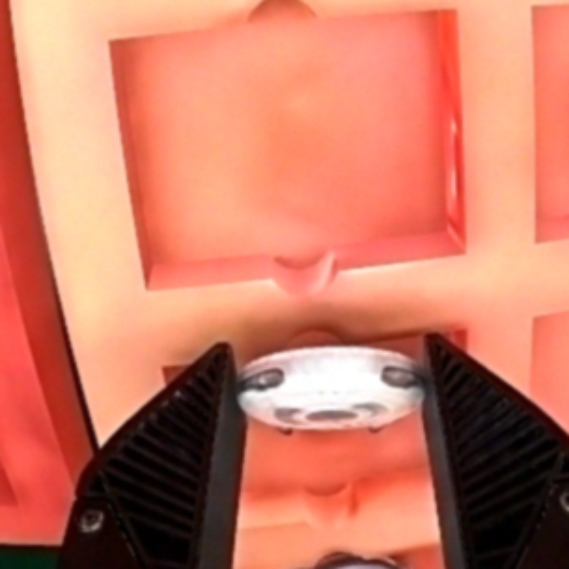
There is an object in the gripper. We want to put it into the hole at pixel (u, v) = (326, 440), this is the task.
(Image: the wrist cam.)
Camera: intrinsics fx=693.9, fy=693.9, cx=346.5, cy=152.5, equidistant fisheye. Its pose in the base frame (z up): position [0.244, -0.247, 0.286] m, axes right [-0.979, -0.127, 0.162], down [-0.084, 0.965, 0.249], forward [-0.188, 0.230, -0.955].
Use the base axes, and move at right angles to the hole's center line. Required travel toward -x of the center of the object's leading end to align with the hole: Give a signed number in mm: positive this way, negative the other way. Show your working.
Move to the right ≈ -4.9 mm, along [-0.95, -0.30, 0.00]
Move away from the viewer ≈ 33.5 mm, along [-0.30, 0.95, 0.00]
x: -4.9 × -0.95 + 33.5 × -0.3 = -5.4 mm
So: 5.4
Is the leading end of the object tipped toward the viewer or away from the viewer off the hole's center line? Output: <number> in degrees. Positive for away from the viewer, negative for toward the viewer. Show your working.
If it were straight, the object would be seen about 34° from end-on
It's seen about 72° from end-on
Its tail end leans 72 - 34 = 38° away from the viewer, so its leading end points toward the viewer
So: -38
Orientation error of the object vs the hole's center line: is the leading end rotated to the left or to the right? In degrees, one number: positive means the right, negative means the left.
11
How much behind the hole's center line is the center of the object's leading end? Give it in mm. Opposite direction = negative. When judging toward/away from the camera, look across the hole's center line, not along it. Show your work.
Leading end at (330, 373), hole at (326, 440)
Gap along the axis ≈ 18.0 mm
Pushed straight in, it lands at (320, 334)
Its miss has a component of 104.2 px toward the viewer
Scale that way ≈ 3.11 px/mm
Offset = 104.2 / 3.11 = 33.5 mm
So: -33.5
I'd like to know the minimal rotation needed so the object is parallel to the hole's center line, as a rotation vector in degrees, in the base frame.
[39, 0, 0]
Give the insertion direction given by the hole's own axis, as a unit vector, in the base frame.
[0.00, 0.00, -1.00]
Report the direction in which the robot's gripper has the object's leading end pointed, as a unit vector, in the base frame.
[0.00, -0.63, -0.77]
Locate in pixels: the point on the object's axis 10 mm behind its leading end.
(332, 415)
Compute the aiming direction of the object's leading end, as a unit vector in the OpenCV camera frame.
[-0.04, -0.80, 0.59]
